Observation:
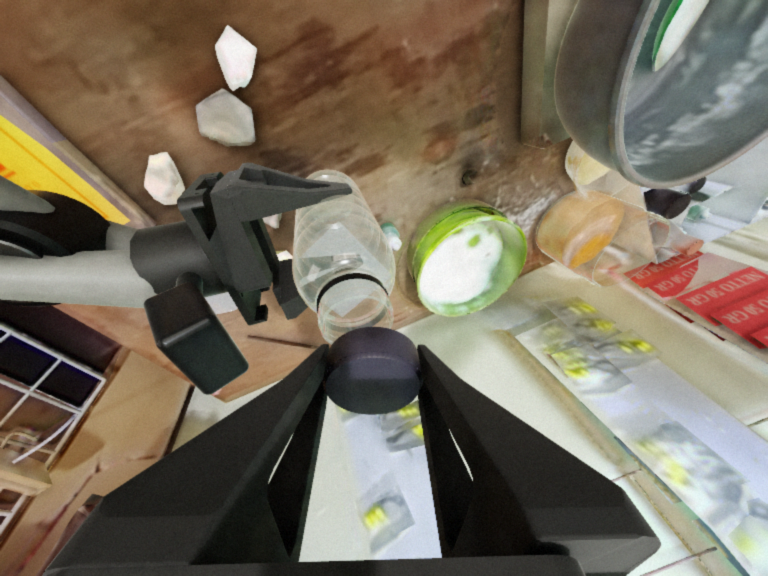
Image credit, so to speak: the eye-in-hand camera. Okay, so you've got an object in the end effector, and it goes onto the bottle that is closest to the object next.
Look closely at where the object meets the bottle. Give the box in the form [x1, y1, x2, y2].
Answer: [270, 250, 450, 430]
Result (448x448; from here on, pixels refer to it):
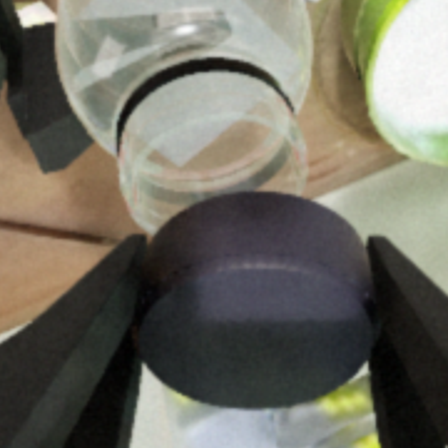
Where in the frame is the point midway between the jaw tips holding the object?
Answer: x=257, y=261
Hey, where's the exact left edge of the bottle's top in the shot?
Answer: x=126, y=208
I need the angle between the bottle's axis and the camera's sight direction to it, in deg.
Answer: 46°
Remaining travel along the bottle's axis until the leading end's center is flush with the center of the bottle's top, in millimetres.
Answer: 22.6 mm
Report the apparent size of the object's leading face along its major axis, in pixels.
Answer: 227 px
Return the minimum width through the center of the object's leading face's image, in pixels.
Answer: 150 px
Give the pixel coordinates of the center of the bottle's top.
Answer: x=219, y=185
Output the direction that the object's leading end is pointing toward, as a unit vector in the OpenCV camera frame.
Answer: [-0.03, -0.57, 0.82]
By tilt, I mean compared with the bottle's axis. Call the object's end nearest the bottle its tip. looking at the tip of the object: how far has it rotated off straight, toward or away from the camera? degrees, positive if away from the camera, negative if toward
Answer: +4°
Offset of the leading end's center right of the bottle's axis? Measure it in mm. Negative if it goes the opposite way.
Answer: +3.0
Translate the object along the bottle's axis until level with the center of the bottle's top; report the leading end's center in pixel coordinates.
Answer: x=234, y=182
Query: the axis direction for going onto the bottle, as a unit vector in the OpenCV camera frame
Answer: [-0.23, -0.59, 0.77]
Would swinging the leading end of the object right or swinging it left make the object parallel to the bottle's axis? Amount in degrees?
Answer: left, 11°
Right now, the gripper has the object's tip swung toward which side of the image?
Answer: Right
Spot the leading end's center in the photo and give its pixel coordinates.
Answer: x=256, y=273
